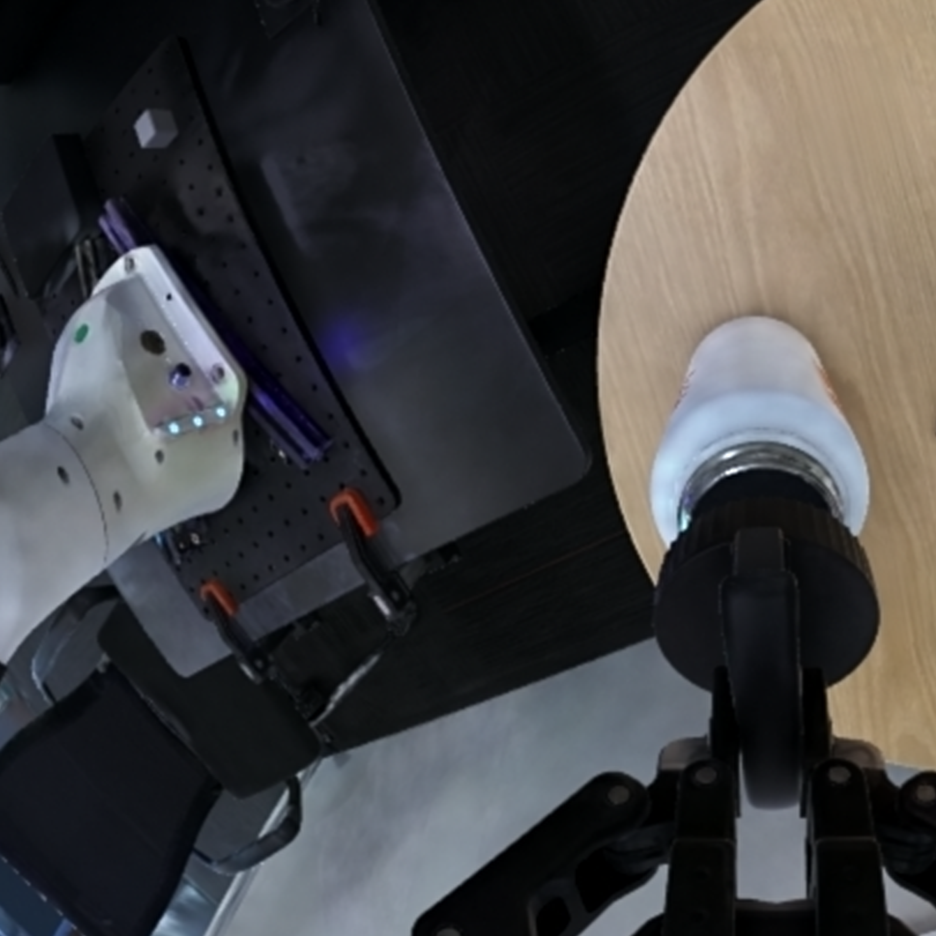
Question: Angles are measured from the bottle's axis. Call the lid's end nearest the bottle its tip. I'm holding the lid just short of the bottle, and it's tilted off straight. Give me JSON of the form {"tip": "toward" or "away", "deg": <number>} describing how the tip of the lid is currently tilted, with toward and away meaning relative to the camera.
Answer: {"tip": "toward", "deg": 7}
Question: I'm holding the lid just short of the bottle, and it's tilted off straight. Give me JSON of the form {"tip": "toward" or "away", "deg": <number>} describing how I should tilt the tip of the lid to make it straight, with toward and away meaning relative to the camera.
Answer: {"tip": "away", "deg": 7}
